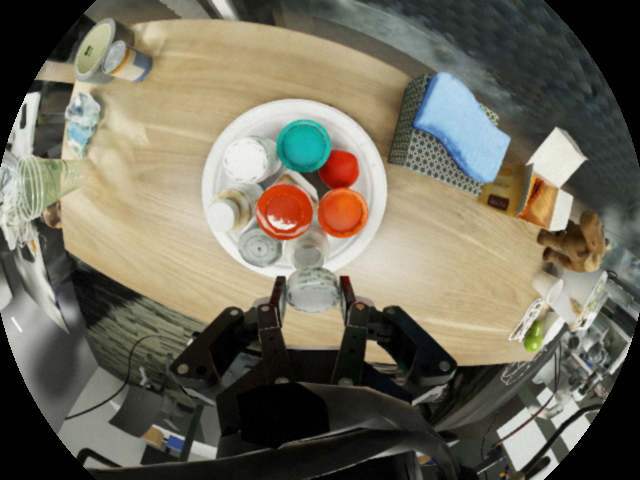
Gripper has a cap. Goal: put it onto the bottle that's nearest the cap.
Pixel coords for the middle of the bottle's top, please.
(307, 260)

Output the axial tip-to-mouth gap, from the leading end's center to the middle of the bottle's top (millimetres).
38

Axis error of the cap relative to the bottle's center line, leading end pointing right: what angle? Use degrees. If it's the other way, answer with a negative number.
0

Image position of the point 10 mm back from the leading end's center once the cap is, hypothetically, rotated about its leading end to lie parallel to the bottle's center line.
(312, 288)

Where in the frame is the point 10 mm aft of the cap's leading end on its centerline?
(312, 292)

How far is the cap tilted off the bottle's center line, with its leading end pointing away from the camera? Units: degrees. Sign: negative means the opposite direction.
-19

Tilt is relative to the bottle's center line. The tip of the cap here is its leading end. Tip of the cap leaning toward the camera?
Yes

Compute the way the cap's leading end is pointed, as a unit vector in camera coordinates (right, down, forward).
[-0.04, -0.65, 0.76]

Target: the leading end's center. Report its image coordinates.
(312, 281)

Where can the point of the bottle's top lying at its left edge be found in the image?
(290, 260)

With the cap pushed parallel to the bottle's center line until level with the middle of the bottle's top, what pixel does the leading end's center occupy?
(311, 259)

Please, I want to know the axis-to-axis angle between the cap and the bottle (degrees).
19
